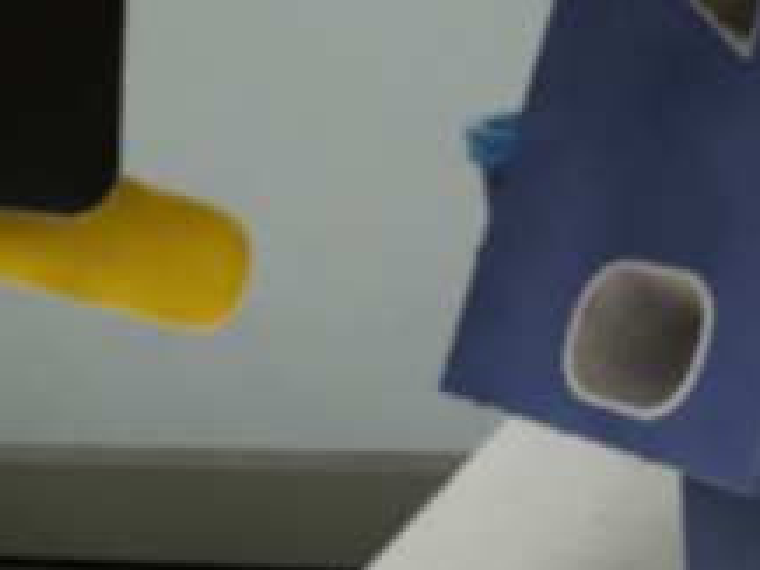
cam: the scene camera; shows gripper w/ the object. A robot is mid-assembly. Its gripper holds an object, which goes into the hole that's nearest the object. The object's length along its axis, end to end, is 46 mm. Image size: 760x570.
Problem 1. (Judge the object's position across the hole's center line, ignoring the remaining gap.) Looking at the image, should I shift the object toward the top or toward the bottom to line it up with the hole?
Shift it toward the top of the image.

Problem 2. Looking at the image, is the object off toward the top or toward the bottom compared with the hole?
It's off toward the bottom of the image.

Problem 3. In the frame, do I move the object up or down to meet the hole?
up

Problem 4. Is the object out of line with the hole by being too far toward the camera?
No
